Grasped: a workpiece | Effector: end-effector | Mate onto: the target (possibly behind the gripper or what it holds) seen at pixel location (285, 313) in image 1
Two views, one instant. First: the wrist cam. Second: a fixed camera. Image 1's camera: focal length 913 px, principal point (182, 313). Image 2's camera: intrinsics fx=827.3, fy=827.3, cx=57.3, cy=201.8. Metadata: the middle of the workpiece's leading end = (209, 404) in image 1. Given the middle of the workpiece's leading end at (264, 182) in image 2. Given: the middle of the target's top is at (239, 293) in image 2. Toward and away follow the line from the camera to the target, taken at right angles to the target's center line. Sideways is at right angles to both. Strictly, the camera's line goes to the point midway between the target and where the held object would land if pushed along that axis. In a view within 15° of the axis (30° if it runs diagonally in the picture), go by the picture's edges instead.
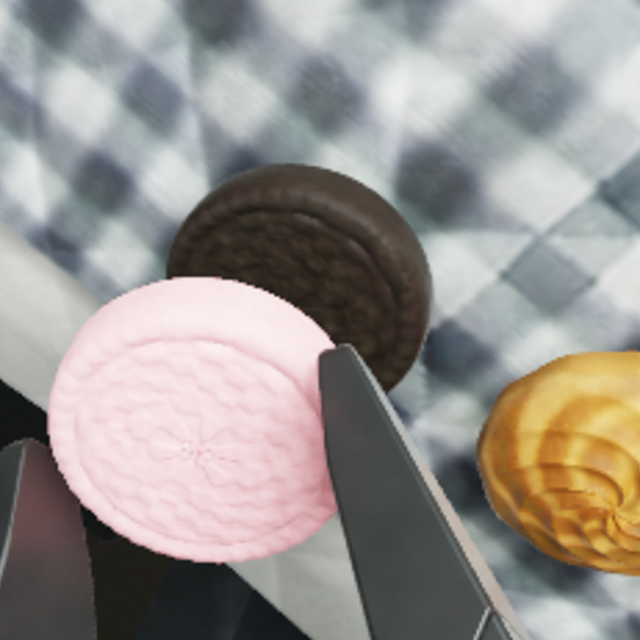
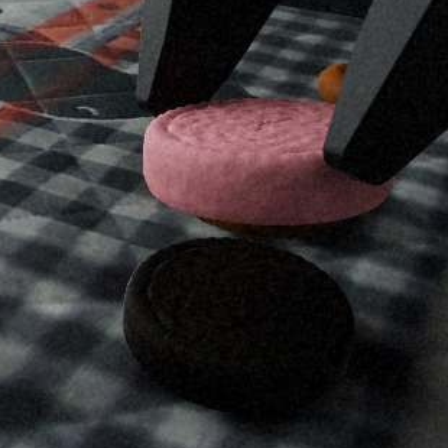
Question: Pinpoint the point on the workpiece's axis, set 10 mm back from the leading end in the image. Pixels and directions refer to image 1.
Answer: (196, 452)
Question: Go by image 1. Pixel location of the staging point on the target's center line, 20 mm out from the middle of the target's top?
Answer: (243, 388)
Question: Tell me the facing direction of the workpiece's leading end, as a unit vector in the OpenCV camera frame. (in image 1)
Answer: [0.18, -0.49, 0.85]
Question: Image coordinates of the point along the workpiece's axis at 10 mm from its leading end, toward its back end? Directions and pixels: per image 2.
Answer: (266, 123)
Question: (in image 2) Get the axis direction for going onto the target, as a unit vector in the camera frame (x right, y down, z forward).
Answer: [-0.02, 0.86, 0.51]
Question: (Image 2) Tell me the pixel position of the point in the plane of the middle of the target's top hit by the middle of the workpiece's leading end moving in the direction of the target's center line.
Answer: (243, 304)
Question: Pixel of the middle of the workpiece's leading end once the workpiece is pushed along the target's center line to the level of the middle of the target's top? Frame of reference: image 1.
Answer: (266, 308)
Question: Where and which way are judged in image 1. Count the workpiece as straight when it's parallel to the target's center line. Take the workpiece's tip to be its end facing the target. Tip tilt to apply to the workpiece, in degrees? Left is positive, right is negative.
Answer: -9°
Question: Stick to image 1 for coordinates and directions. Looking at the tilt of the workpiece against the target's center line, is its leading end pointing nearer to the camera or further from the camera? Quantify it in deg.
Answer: Further, 7°
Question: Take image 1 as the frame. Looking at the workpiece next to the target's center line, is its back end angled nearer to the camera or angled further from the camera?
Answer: Nearer
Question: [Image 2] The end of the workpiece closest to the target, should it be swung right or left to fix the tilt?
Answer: It should be swung left.
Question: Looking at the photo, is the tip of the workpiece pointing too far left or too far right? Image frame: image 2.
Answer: It's pointing too far right.
